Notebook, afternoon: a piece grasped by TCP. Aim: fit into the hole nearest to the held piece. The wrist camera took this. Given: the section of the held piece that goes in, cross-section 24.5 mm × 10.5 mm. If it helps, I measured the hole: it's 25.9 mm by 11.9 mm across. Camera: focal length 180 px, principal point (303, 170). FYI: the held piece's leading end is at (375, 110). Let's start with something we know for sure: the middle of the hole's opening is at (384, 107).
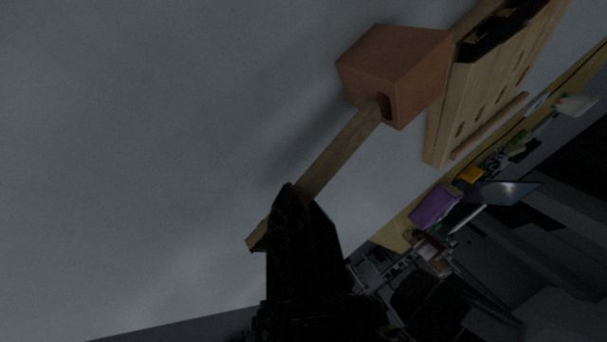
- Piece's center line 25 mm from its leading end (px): (354, 135)
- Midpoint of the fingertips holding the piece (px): (298, 190)
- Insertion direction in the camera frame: [0.74, -0.67, -0.06]
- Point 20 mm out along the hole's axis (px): (363, 126)
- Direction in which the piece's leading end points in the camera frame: [0.66, -0.75, -0.02]
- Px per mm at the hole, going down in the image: 1.4
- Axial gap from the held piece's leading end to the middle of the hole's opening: 1.2 mm
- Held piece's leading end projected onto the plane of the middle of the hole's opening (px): (376, 109)
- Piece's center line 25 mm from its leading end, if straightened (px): (350, 132)
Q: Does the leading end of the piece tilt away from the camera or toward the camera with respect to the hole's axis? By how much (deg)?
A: Away, 2 deg
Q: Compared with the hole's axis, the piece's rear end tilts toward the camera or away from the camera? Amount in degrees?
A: Toward, 2 deg
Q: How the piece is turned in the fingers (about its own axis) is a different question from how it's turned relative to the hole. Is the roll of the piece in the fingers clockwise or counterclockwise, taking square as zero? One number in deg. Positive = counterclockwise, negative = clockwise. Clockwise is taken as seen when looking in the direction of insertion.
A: -12
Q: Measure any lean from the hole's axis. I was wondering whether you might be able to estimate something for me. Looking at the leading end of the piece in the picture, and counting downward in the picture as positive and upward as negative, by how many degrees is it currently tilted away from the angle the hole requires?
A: -7°
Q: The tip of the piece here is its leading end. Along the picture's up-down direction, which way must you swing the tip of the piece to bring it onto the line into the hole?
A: Downward
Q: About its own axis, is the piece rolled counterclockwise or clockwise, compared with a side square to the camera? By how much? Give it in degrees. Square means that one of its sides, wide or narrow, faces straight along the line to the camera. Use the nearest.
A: Counterclockwise, 32 deg
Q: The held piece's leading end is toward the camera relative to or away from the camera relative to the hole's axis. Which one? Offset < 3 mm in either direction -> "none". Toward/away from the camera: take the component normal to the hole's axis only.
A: Away
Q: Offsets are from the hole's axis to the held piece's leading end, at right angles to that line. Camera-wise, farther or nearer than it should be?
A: Farther
